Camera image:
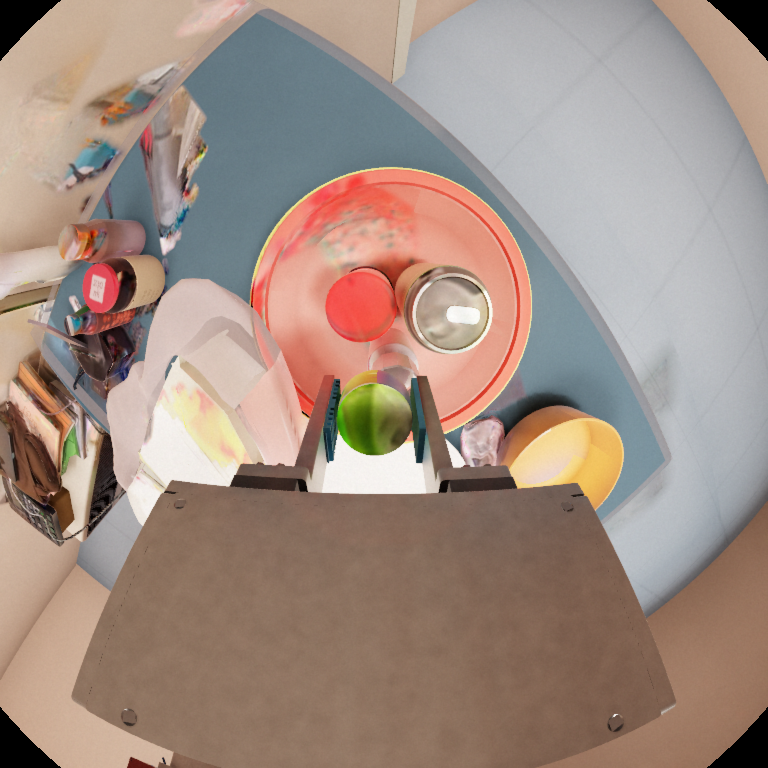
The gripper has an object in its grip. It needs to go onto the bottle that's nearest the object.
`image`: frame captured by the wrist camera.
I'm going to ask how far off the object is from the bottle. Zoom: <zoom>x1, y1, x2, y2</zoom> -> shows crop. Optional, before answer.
<zoom>290, 330, 460, 500</zoom>
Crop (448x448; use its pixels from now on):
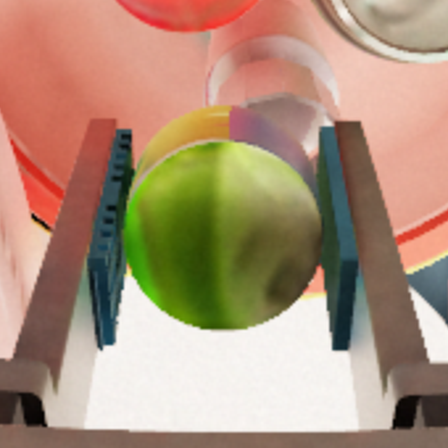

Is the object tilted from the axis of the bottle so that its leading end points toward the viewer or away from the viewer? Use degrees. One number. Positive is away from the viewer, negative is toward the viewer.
+10.8

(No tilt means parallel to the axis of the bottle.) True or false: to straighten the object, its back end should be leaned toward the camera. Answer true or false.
false
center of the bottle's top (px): (278, 160)
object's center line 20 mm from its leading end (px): (223, 220)
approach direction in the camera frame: [-0.02, -0.35, 0.94]
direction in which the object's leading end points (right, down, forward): [-0.02, -0.17, 0.99]
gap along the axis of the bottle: 21.6 mm
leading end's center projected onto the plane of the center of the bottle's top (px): (225, 160)
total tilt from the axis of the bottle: 10.8°
